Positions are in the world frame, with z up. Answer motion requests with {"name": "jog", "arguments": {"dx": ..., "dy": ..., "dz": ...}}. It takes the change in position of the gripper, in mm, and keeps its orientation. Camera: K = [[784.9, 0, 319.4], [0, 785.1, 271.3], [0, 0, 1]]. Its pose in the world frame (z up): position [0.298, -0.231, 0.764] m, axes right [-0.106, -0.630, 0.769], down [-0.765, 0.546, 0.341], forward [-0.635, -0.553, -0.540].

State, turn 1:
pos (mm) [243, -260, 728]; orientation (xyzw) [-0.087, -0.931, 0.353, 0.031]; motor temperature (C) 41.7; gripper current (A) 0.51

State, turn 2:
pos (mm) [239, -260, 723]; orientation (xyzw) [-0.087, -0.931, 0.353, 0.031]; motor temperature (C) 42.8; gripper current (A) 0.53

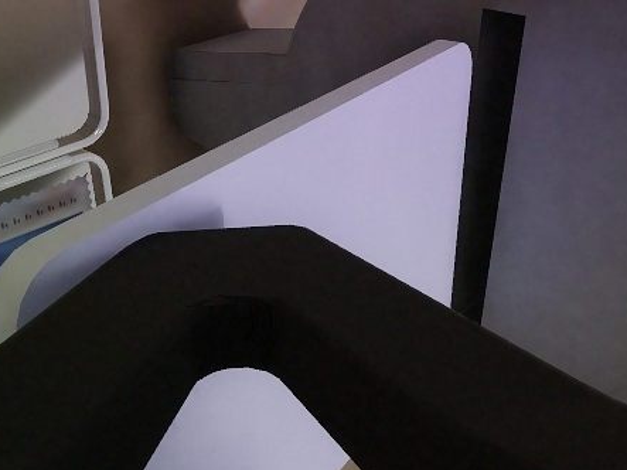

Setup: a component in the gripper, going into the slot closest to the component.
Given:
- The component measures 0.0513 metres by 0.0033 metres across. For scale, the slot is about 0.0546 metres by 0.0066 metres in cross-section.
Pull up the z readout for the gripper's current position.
723
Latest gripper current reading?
0.53 A
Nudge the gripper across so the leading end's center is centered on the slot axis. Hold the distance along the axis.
{"name": "jog", "arguments": {"dx": 1, "dy": 0, "dz": 2}}
